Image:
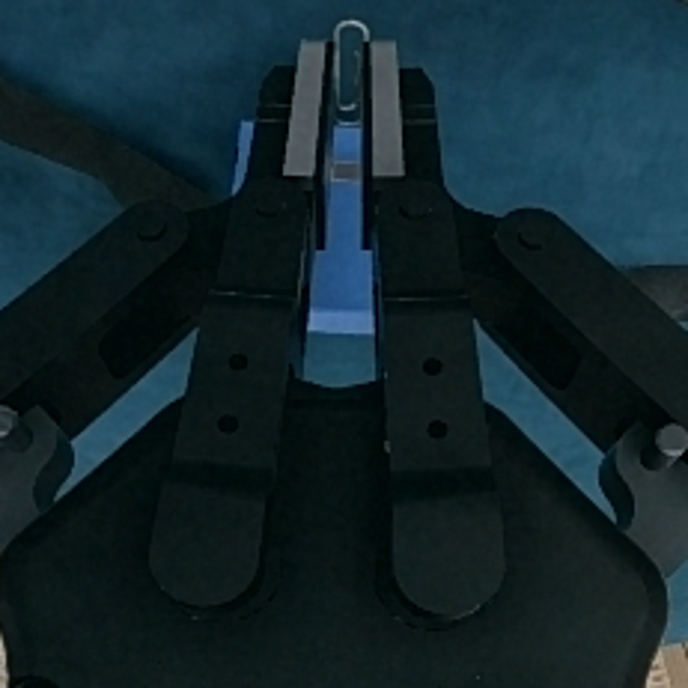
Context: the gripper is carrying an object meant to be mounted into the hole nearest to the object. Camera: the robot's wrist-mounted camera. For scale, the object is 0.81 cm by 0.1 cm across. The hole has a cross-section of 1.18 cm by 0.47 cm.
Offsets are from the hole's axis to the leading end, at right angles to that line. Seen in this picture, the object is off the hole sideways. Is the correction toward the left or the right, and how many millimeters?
Toward the right, 2 mm
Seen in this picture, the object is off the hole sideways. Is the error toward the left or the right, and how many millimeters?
Toward the left, 2 mm
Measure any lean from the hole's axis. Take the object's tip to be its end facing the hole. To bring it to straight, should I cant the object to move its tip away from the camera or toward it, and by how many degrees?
Tip away from the camera, 14°
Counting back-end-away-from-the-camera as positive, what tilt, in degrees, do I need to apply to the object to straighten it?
-14 degrees
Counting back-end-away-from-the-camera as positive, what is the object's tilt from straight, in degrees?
14 degrees
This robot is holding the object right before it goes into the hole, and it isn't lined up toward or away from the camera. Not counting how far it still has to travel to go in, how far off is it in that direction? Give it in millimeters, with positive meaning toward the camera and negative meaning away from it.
+2 mm
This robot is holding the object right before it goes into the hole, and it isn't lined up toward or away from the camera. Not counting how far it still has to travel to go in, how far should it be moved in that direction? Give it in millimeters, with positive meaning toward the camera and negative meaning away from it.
-2 mm
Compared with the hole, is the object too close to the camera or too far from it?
Too close
